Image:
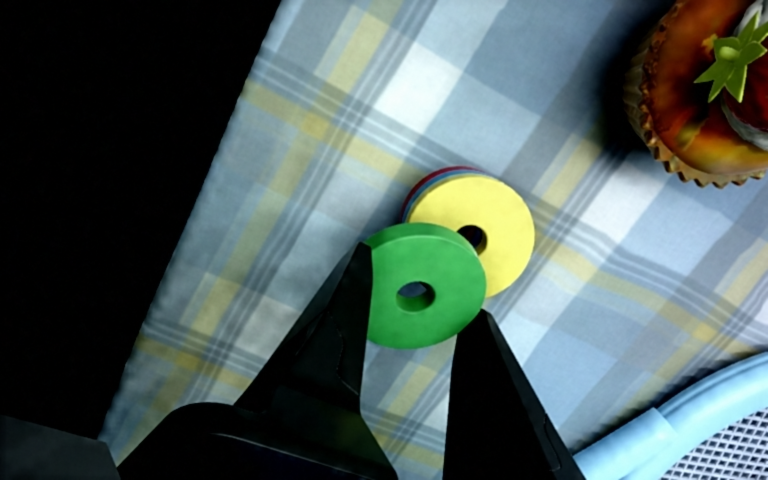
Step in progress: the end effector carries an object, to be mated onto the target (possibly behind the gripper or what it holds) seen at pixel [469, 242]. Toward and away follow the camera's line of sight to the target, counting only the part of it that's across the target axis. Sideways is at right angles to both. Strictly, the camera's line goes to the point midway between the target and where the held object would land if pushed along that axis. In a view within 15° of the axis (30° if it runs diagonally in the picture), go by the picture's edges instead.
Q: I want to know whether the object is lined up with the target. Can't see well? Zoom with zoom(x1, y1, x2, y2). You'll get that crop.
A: zoom(220, 80, 610, 470)
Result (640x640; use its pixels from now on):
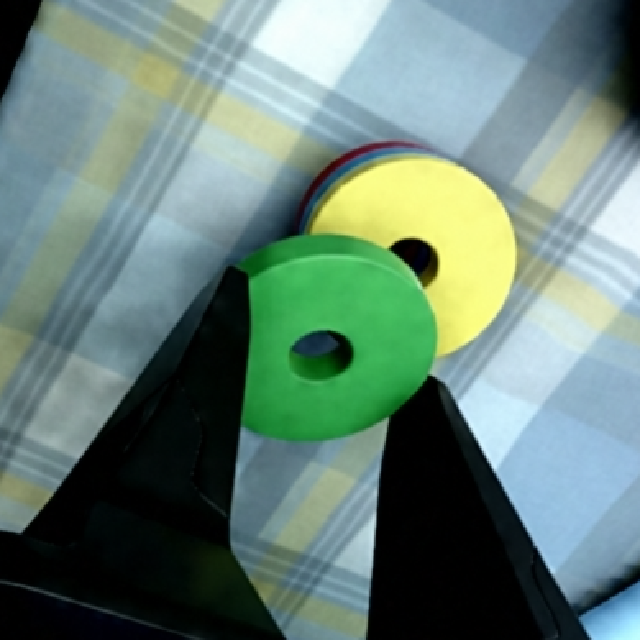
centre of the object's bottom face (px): (314,331)
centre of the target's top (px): (409,266)
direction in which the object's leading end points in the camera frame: [-0.10, -0.53, 0.84]
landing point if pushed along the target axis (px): (309,309)
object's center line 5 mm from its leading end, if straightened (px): (316,341)
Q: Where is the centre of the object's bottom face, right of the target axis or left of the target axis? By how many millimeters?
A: 22 mm left
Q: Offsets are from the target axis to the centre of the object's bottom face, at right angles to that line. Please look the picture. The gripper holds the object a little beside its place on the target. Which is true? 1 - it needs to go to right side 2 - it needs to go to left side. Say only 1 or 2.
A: 1
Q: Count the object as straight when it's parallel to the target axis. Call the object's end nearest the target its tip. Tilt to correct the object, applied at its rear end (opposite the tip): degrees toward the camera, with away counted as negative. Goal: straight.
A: 15.0°
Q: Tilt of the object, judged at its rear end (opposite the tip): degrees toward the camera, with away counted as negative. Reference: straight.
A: -15.0°
